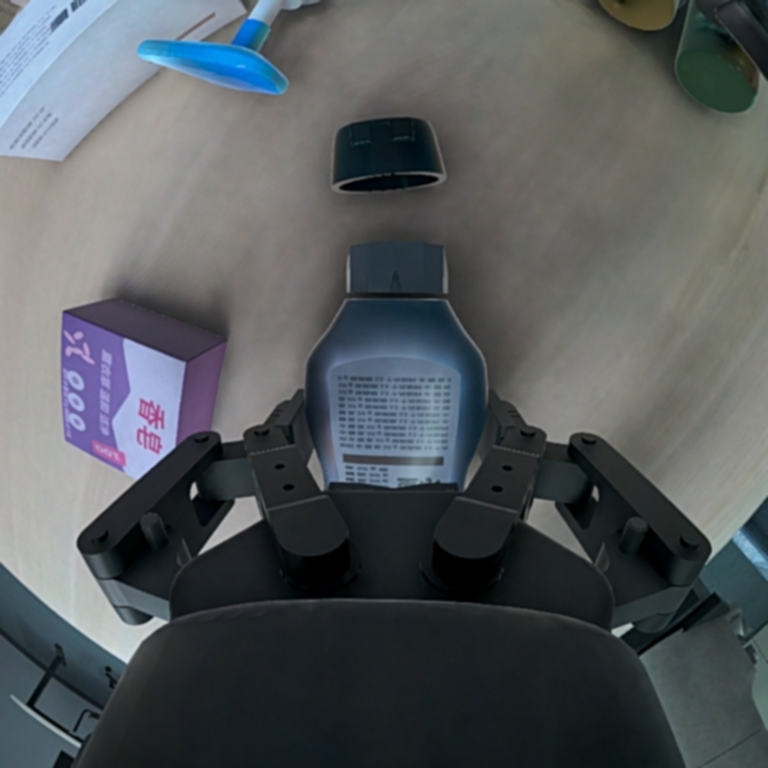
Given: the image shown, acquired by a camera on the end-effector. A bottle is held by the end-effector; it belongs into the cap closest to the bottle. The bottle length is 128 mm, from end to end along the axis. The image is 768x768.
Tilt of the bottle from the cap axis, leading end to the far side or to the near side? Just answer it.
far side
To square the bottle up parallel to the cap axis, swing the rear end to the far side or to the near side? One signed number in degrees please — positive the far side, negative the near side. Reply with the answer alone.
8
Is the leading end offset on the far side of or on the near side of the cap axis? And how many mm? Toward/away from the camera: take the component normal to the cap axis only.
Can't tell exactly from this view: somewhere between 6.0 mm to the near side and 4.0 mm to the far side. I'd look again from closer, or from another side.
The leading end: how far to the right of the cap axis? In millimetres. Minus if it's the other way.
0.6
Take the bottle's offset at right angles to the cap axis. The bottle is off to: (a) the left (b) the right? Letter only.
b
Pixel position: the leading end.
[397, 247]
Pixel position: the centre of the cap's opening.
[388, 183]
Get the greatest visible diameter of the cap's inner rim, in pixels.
101
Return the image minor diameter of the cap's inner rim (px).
15
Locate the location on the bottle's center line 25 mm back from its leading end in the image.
[396, 318]
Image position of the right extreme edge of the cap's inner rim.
[438, 179]
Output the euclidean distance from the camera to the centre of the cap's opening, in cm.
13.7 cm
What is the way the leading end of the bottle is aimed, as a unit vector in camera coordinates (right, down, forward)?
[0.00, -0.97, -0.23]
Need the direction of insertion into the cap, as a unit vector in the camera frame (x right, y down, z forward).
[-0.10, -0.93, -0.35]
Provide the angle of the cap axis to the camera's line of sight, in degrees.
81
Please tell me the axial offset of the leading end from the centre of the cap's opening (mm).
23.1
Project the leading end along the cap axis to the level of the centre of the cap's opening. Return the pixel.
[390, 183]
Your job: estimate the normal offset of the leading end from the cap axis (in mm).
0.7
